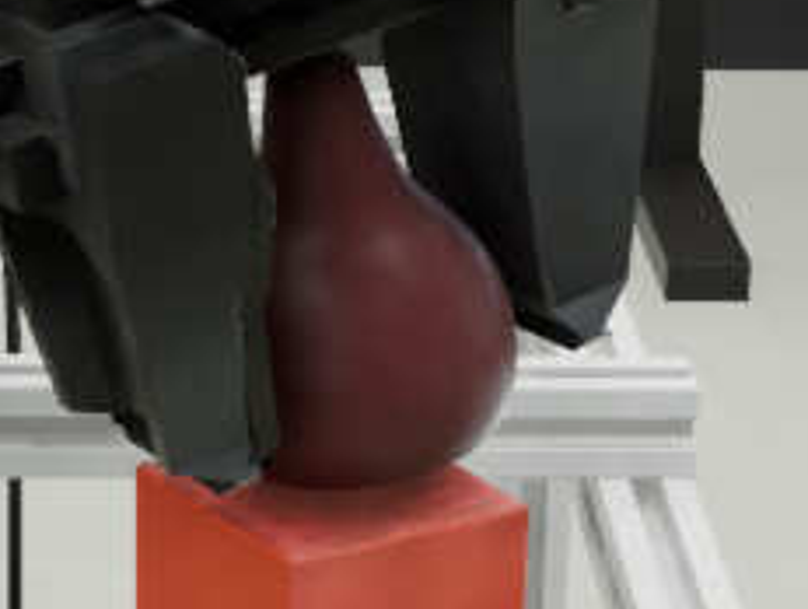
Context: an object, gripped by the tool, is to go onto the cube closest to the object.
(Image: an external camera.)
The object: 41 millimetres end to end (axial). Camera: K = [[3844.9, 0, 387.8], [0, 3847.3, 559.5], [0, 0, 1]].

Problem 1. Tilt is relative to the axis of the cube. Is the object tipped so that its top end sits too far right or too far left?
left
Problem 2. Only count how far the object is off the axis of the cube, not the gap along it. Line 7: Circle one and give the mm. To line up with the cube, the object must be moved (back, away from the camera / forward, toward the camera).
Forward, toward the camera, 2.1 mm
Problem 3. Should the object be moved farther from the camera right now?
No
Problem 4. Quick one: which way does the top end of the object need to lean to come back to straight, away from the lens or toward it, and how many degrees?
Away from the lens, 6°
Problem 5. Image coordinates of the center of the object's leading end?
x=364, y=428
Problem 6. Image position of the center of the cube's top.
x=332, y=483
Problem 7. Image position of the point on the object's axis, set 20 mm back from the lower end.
x=336, y=246
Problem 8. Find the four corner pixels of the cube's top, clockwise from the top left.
x=132, y=462, x=379, y=415, x=538, y=504, x=282, y=557
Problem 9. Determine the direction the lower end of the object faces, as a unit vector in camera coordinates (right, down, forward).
[0.13, 0.88, 0.46]
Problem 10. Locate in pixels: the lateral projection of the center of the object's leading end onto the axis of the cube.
x=333, y=434
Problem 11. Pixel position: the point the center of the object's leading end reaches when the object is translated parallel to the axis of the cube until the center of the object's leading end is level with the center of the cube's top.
x=362, y=476
